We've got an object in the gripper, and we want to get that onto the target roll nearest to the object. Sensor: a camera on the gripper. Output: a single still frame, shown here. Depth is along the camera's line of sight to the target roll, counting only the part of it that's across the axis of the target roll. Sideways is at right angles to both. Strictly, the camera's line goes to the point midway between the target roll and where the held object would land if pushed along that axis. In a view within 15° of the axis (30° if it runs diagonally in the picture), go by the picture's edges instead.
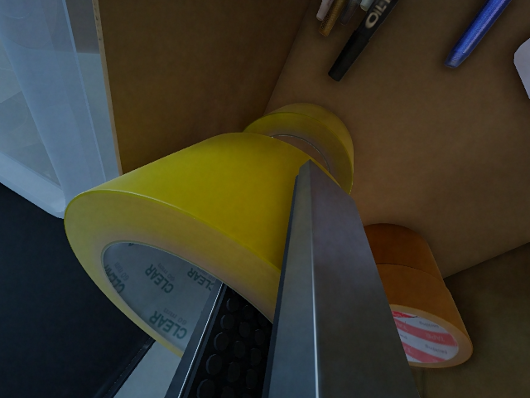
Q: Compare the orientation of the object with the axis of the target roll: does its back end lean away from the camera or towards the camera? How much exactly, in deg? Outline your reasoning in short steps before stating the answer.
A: If it were straight, the object would be seen about 48° from end-on
It's seen about 47° from end-on
Its back end leans 48 - 47 = 1° towards the camera, so its leading end points away from the camera
Final answer: Towards, 1°
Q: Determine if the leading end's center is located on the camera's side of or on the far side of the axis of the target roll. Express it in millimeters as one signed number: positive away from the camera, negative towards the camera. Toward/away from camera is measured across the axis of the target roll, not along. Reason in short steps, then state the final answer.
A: Leading end at (253, 228), target roll at (284, 179)
Gap along the axis ≈ 80.5 mm
Pushed straight on, it lands at (288, 175)
Its miss has a component of 4.8 px towards the camera
Scale that way ≈ 0.9 px/mm
Offset = 4.8 / 0.9 = 5.3 mm
Final answer: -5.3
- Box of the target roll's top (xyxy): [230, 112, 353, 228]
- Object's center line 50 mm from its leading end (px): (207, 301)
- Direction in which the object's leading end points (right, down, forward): [0.35, -0.50, 0.79]
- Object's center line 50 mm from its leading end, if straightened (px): (206, 301)
